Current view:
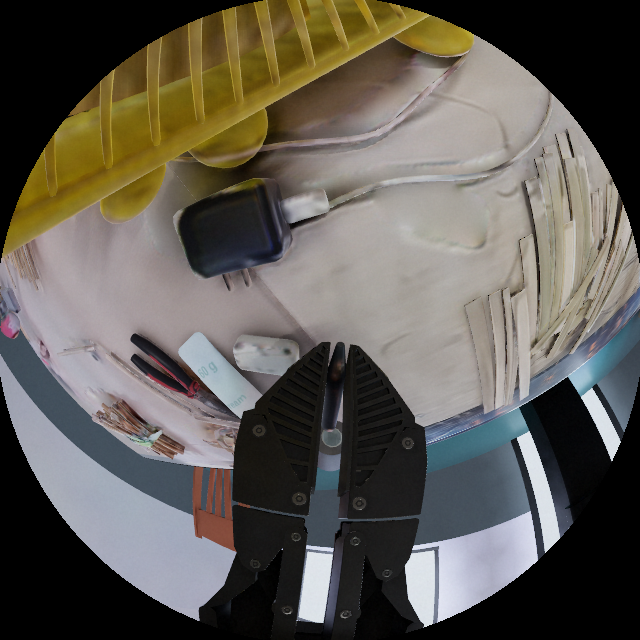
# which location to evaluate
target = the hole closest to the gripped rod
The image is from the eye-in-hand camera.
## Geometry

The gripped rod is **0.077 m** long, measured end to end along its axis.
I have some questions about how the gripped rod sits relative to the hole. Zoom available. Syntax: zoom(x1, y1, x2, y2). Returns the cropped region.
zoom(280, 370, 380, 470)
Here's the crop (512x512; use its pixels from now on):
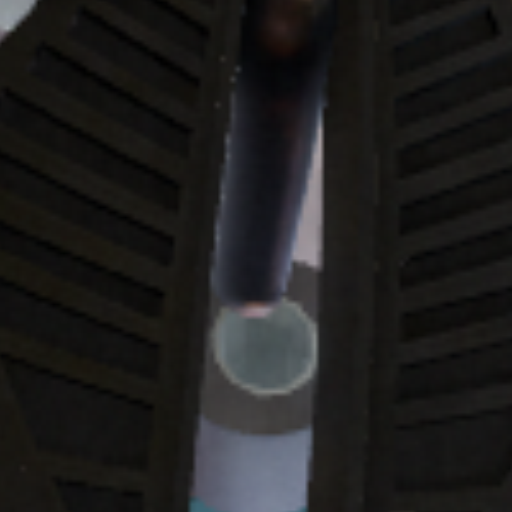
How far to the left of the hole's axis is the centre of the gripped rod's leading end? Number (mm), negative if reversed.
3.2
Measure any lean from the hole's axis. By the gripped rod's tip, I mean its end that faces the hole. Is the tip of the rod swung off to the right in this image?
No.
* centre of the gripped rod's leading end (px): [247, 285]
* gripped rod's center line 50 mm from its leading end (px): [283, 58]
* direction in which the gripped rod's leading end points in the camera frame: [-0.05, 0.82, 0.56]
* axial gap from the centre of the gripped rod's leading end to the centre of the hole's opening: 21.6 mm
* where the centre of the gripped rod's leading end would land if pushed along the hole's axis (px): [244, 350]
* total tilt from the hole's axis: 3 degrees
